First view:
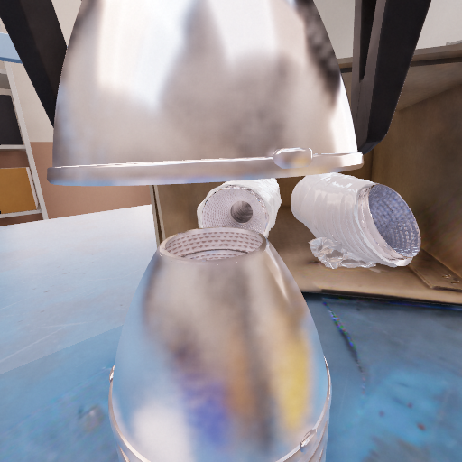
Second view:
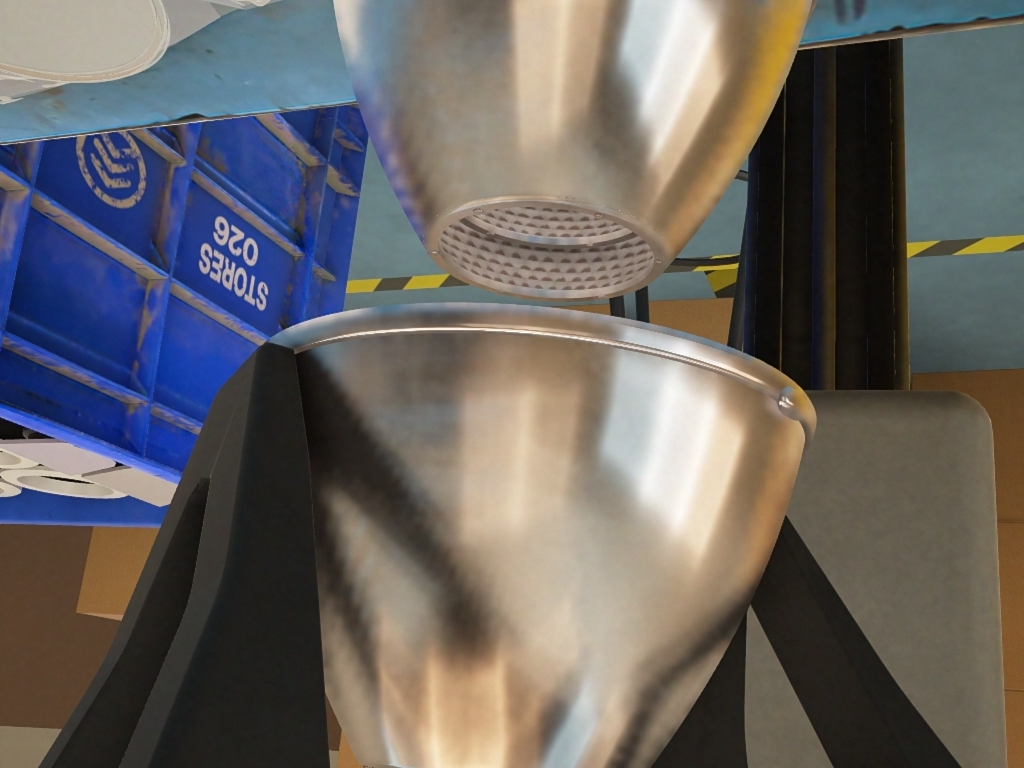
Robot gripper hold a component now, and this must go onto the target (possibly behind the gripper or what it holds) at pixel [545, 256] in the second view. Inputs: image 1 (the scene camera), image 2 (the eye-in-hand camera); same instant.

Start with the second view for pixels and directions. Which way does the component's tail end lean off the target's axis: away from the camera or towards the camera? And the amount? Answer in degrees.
towards, 1°
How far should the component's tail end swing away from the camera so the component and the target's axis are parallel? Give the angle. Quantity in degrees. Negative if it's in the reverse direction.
1
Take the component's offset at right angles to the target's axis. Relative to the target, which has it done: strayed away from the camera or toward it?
away
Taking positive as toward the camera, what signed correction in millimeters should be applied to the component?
+3 mm
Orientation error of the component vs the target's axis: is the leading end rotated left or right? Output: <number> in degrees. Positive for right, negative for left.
0
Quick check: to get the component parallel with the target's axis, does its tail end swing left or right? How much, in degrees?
0°
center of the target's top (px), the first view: (214, 240)
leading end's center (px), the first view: (211, 170)
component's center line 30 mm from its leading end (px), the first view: (202, 37)
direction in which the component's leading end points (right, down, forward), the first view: [0.05, 0.96, 0.27]
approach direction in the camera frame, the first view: [0.04, 0.96, 0.28]
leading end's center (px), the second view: (529, 410)
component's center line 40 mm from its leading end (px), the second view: (499, 734)
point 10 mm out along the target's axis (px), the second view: (539, 327)
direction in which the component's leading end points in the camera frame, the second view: [0.09, -0.95, 0.31]
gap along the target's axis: 20 mm
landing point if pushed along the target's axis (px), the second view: (542, 265)
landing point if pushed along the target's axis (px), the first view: (215, 243)
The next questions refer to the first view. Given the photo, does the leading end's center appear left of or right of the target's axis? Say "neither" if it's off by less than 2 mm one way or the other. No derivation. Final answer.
neither
